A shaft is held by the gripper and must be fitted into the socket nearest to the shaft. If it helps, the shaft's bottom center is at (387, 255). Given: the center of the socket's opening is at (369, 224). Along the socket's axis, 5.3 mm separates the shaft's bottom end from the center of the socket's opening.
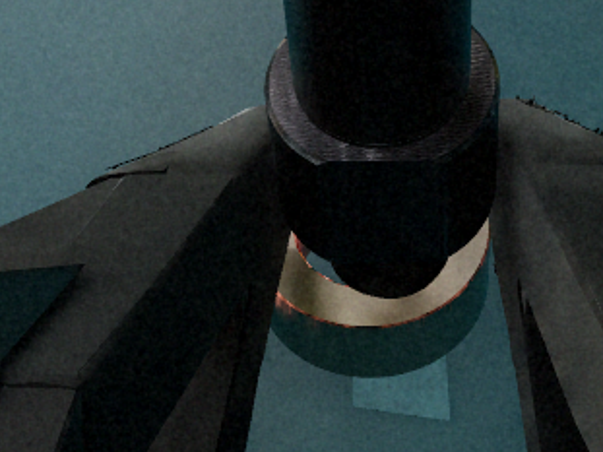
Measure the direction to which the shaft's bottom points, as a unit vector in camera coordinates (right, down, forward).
[0.05, 0.51, 0.86]
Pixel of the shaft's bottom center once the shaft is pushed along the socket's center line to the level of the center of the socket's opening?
(389, 284)
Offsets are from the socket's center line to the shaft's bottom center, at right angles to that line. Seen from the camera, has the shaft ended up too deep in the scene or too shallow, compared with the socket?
Too shallow
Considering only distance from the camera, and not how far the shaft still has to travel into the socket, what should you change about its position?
Move it farther from the camera
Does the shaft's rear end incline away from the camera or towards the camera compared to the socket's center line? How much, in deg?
0°
